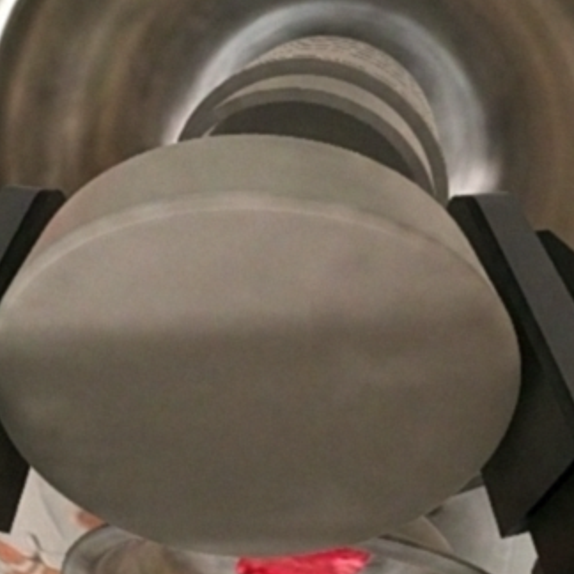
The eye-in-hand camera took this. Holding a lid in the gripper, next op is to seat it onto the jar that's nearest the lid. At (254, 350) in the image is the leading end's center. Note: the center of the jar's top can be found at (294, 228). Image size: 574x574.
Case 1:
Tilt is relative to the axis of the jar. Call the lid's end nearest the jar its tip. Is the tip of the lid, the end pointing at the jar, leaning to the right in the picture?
No
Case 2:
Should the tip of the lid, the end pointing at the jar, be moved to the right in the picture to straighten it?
Yes
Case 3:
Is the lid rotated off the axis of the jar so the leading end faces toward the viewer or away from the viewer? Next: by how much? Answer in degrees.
toward, 3°
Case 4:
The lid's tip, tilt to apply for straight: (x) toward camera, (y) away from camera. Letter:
y
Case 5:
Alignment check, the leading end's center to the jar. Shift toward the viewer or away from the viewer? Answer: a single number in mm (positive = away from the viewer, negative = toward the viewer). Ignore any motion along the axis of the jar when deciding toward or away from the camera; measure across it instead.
-1.7
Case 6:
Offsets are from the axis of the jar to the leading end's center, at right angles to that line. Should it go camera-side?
Yes.
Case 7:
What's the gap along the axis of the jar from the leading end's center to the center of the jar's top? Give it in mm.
29.4 mm
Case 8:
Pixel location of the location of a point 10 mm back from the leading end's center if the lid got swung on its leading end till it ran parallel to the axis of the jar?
(231, 408)
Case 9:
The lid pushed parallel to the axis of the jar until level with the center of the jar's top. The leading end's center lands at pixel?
(296, 239)
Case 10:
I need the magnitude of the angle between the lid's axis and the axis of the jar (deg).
13°
